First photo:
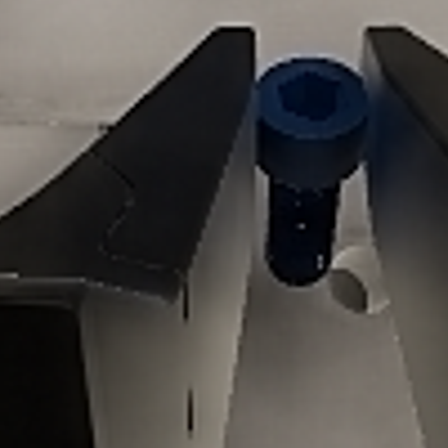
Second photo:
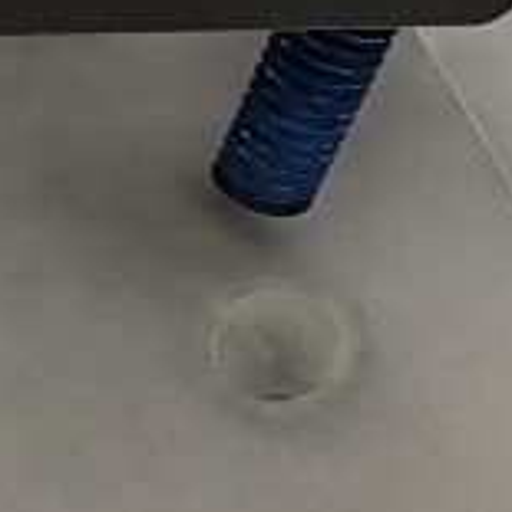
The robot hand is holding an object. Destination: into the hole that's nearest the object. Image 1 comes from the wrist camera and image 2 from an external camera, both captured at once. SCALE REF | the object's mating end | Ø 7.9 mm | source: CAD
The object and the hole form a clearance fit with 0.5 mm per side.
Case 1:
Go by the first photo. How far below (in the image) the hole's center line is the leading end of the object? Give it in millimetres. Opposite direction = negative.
-1.0
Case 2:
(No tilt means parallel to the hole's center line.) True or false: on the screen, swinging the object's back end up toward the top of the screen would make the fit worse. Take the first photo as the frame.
True
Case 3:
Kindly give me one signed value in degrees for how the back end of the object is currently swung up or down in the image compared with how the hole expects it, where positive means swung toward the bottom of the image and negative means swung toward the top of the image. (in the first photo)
-24°
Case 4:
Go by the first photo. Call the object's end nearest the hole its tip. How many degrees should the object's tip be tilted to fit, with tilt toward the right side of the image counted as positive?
-8°
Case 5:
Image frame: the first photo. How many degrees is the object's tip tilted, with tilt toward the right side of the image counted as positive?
8°
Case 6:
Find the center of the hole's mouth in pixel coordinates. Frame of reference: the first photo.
(363, 278)
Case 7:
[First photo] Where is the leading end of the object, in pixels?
(298, 260)
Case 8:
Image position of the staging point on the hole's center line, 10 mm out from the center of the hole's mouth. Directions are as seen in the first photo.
(387, 260)
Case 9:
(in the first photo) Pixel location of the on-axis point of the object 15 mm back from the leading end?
(305, 178)
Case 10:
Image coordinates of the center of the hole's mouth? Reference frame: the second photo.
(275, 342)
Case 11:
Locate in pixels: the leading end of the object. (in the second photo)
(261, 184)
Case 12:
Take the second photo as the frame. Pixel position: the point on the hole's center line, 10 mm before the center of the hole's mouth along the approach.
(274, 251)
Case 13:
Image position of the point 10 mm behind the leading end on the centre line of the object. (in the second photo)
(313, 74)
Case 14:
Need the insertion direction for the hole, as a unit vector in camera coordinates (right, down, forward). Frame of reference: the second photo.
[0.01, 0.76, 0.64]
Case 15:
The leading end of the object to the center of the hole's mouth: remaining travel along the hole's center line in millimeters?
5.8 mm
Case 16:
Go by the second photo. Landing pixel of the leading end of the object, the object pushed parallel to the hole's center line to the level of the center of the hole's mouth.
(262, 235)
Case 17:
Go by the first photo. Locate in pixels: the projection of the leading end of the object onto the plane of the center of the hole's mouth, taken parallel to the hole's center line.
(288, 270)
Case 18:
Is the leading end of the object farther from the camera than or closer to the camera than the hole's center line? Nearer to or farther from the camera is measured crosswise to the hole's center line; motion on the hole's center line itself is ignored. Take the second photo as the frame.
Farther
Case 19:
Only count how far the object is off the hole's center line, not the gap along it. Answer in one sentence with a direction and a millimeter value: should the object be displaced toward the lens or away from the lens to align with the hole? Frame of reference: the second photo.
It should be displaced 9.8 mm toward the lens.
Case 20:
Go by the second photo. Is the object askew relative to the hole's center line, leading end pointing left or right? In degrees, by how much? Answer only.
22° left
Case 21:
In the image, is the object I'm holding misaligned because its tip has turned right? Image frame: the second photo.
No
